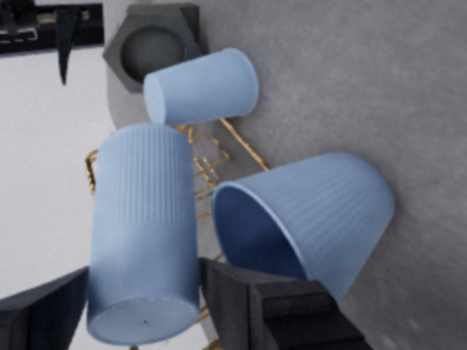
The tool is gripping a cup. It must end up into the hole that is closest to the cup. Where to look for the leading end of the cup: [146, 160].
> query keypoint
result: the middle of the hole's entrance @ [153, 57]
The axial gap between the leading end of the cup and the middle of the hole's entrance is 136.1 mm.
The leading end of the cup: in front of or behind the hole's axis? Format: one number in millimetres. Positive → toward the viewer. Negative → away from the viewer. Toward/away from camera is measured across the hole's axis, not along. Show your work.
Leading end at [146, 160], hole at [153, 57]
Gap along the axis ≈ 136.1 mm
Pushed straight in, it lands at [147, 80]
Its miss has a component of 22.9 px away from the viewer
Scale that way ≈ 0.66 px/mm
Offset = 22.9 / 0.66 = 34.7 mm
So: -34.7
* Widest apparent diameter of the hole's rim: 67 px
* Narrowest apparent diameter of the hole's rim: 60 px
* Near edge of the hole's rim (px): [153, 25]
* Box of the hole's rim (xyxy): [119, 25, 186, 85]
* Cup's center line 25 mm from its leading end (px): [146, 184]
